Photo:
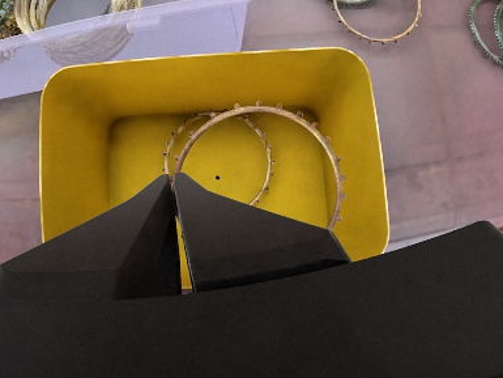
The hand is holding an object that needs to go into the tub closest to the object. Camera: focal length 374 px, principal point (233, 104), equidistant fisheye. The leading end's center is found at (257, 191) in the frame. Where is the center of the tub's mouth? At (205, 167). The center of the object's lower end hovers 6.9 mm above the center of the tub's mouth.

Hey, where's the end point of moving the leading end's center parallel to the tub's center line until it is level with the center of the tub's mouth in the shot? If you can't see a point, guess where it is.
(256, 191)
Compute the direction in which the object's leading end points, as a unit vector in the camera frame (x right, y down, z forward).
[0.07, 0.14, 0.99]
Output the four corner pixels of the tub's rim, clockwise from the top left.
(46, 72), (362, 48), (387, 262), (48, 280)
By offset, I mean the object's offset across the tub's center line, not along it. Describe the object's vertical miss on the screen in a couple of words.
Too far down
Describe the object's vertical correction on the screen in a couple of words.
Move it up
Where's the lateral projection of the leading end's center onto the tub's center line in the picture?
(203, 166)
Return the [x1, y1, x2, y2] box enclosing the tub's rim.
[46, 48, 387, 280]
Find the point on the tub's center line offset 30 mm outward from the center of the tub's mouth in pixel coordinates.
(195, 159)
